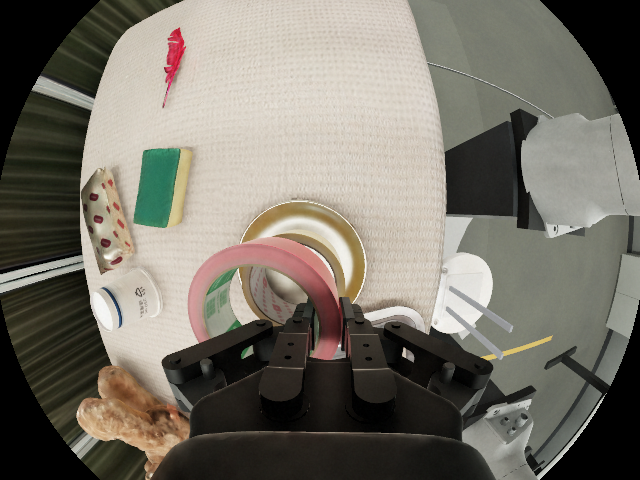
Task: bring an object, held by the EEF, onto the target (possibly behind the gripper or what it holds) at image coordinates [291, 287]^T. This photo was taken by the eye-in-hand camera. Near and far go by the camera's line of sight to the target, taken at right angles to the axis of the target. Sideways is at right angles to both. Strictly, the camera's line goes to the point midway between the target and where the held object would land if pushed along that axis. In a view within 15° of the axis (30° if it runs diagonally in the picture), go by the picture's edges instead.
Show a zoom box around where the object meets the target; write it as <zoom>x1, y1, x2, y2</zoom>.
<zoom>180, 190, 400, 410</zoom>
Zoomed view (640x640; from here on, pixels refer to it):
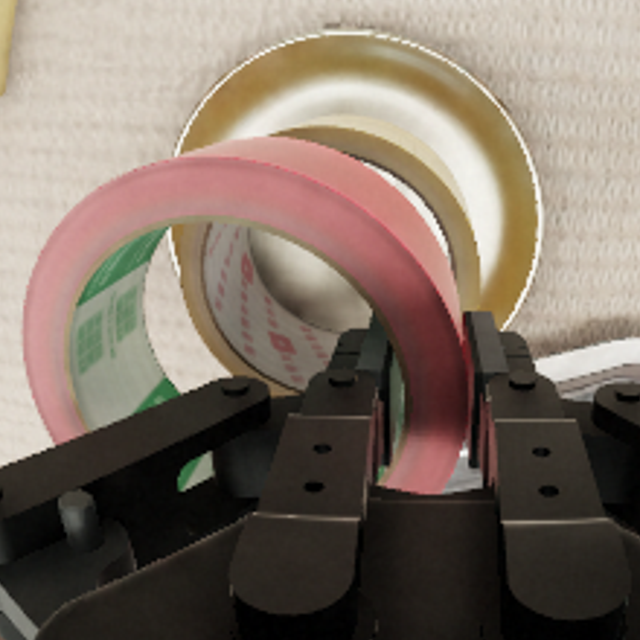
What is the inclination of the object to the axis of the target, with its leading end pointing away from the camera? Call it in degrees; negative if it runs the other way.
1
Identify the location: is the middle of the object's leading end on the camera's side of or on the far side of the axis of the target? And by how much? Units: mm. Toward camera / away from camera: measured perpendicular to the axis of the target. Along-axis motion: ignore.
10.8 mm to the far side
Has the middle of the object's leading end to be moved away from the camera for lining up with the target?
no
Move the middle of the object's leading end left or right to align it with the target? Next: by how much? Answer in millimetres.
7.2 mm right
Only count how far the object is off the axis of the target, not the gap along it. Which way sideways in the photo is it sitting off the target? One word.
left
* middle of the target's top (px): [324, 282]
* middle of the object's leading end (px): [271, 322]
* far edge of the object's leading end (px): [199, 449]
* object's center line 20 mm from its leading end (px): [252, 352]
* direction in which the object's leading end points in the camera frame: [0.03, -0.10, 0.99]
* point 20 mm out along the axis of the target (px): [312, 306]
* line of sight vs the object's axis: 25°
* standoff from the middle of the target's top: 19.3 mm
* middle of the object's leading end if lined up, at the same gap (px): [312, 305]
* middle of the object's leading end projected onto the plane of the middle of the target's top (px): [286, 299]
